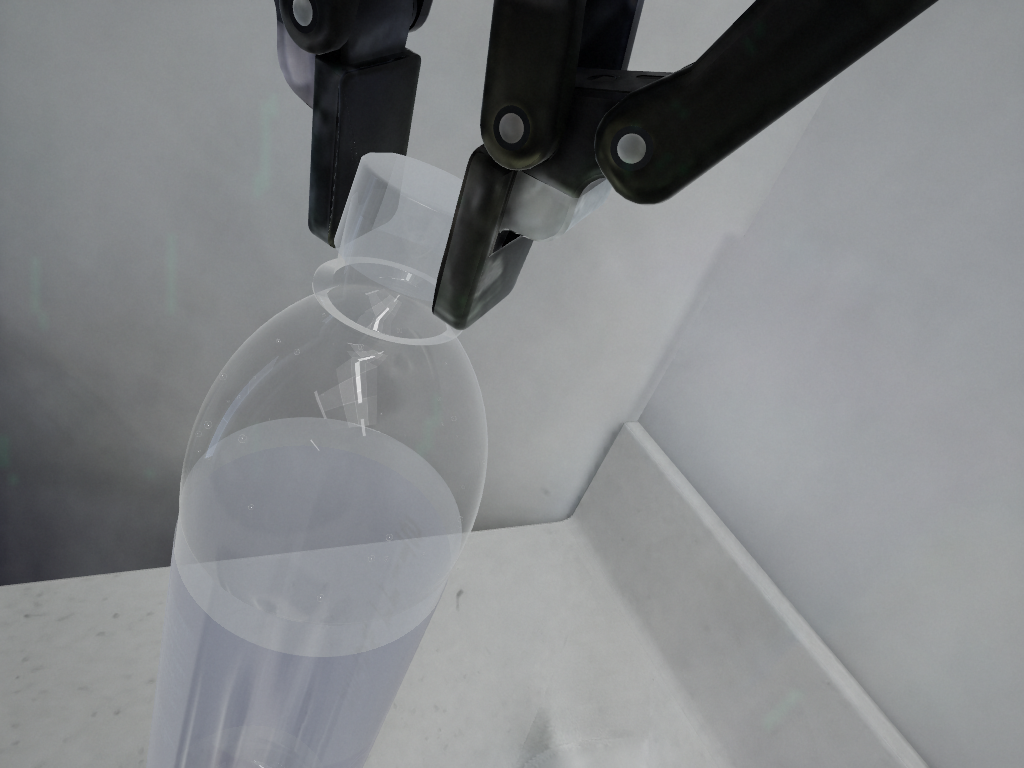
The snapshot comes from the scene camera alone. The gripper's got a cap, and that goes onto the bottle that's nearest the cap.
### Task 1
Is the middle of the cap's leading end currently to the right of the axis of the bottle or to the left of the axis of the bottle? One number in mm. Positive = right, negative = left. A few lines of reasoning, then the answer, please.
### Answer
Lower end at [404, 263], bottle at [393, 293]
Gap along the axis ≈ 6.9 mm
Pushed straight on, it lands at [396, 292]
Its miss has a component of 2.1 px right
Scale that way ≈ 4.79 px/mm
Offset = 2.1 / 4.79 = 0.4 mm
Final answer: 0.4
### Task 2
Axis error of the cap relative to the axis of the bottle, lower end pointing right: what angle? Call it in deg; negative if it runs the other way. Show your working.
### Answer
Lower end at [404, 263]
10 mm back along its center line: [421, 220]
If it were straight, that would be at [417, 220]
The difference has a component of 4.2 px right
At about 5.08 px/mm, that's 4.2 / 5.08 = 0.8 mm
Its tail end leans asin(0.8 / 10) = 5° that way, so its lower end points left
Final answer: -5
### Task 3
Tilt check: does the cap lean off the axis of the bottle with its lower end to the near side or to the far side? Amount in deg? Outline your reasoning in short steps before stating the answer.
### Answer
If it were straight, the cap would be seen about 66° from end-on
It's seen about 69° from end-on
Its tail end leans 69 - 66 = 3° to the far side, so its lower end points to the near side
Final answer: Near side, 3°
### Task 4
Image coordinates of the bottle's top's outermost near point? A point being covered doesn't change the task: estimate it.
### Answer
[382, 330]
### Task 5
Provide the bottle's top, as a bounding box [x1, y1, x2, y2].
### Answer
[313, 254, 468, 337]
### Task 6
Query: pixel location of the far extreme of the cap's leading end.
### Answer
[410, 240]
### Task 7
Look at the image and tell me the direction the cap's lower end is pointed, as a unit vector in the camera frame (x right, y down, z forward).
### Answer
[-0.42, 0.79, 0.45]
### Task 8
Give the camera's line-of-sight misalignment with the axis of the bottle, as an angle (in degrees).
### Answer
63°
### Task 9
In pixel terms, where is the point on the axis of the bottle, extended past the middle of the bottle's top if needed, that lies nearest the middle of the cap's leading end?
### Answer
[402, 264]
